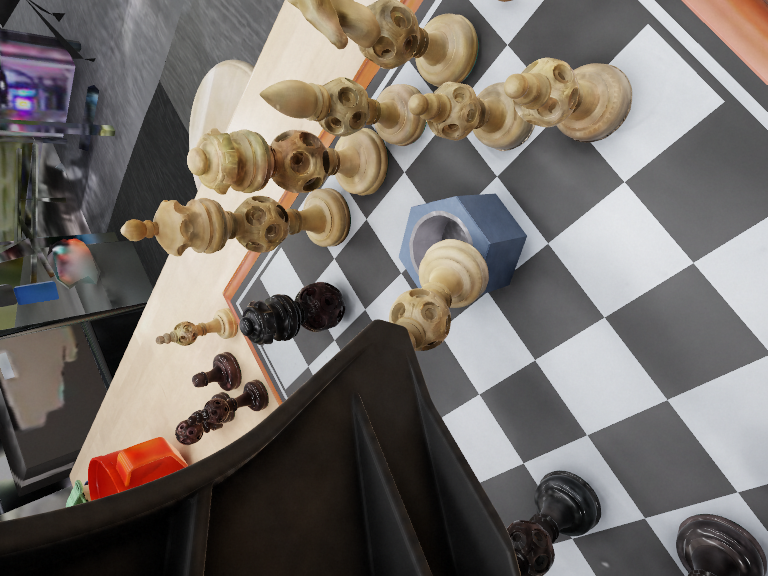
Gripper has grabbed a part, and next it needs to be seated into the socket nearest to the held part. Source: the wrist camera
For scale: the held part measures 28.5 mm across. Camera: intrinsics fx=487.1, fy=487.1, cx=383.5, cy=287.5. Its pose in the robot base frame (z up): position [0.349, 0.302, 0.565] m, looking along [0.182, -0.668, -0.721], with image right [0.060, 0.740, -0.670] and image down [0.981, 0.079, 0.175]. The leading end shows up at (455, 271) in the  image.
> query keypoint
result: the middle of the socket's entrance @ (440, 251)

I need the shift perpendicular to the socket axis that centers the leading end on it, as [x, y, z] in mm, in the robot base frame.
[-7.1, -12.4, 0.0]
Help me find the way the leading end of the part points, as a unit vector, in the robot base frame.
[-0.24, -0.25, -0.94]
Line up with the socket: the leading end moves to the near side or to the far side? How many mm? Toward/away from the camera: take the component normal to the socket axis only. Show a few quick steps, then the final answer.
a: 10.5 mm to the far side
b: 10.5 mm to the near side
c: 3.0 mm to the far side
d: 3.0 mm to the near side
Leading end at (455, 271), socket at (440, 251)
Gap along the axis ≈ 6.7 mm
Pushed straight in, it lands at (464, 268)
Its miss has a component of 19.9 px to the near side
Scale that way ≈ 1.9 px/mm
Offset = 19.9 / 1.9 = 10.5 mm
So: a
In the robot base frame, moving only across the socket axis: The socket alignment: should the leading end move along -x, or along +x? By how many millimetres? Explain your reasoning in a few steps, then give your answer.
Move toward the bottom of the picture ≈ -9.8 mm, along [0.97, 0.23, 0.00]
Move to the far side ≈ 10.5 mm, along [0.23, -0.97, 0.00]
x: -9.8 × 0.97 + 10.5 × 0.23 = -7.1 mm
So: -x, 7.1 mm
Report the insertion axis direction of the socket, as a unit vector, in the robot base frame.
[0.00, 0.00, -1.00]
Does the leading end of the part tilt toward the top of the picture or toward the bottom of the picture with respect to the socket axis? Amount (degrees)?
Up, 17 degrees
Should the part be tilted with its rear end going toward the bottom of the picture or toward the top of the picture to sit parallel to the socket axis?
Up
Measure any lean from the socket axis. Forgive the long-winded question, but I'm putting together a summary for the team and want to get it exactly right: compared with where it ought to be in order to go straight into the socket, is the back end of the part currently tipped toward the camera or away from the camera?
Toward
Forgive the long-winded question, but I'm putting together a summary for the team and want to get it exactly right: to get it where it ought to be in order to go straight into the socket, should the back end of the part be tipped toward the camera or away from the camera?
Away
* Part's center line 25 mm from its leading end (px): (434, 297)
